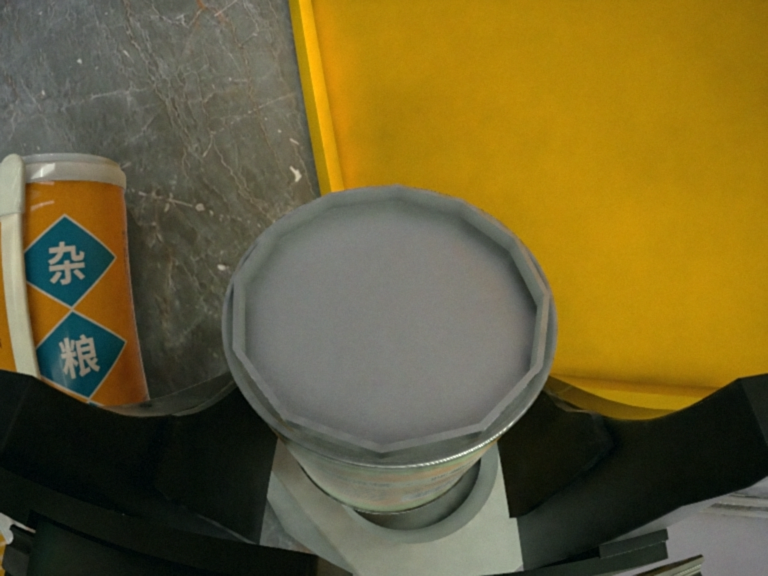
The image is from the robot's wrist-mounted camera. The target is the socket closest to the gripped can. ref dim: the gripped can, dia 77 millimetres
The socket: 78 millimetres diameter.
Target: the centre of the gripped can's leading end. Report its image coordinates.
[385, 417]

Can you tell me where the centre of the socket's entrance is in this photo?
[418, 463]

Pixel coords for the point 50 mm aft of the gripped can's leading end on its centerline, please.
[388, 361]

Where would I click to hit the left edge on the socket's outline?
[331, 464]

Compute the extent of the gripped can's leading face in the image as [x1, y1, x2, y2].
[289, 334, 480, 514]

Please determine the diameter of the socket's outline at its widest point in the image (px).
169 px

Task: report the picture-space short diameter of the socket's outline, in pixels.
162 px

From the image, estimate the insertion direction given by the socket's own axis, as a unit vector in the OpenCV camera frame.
[-0.12, 0.31, 0.94]

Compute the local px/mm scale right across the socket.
2.2

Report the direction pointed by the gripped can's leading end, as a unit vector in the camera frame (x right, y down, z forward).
[-0.01, 0.61, 0.79]

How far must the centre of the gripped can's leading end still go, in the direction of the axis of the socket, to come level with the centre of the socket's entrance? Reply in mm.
Can't tell exactly from nearly end-on: about 5 to 24 mm. A look from the side would settle it.

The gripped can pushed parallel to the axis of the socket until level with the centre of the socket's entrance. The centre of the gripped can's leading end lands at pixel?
[379, 417]

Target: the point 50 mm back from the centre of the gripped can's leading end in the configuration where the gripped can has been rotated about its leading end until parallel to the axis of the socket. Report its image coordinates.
[408, 419]

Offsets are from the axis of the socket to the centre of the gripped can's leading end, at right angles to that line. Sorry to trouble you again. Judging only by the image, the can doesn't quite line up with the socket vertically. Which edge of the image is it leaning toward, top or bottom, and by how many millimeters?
Top, 22 mm

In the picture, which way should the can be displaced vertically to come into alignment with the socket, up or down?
Down

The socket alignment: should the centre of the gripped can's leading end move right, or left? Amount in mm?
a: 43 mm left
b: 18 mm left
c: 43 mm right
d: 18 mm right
d

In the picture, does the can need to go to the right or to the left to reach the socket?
It needs to go to the right.

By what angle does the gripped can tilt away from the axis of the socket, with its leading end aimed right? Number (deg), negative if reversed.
6.1

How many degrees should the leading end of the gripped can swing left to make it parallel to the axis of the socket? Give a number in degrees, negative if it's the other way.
6.1

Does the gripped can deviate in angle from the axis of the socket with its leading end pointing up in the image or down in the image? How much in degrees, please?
Down, 19.4°

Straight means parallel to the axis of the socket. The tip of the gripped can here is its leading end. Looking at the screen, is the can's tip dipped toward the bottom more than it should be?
Yes
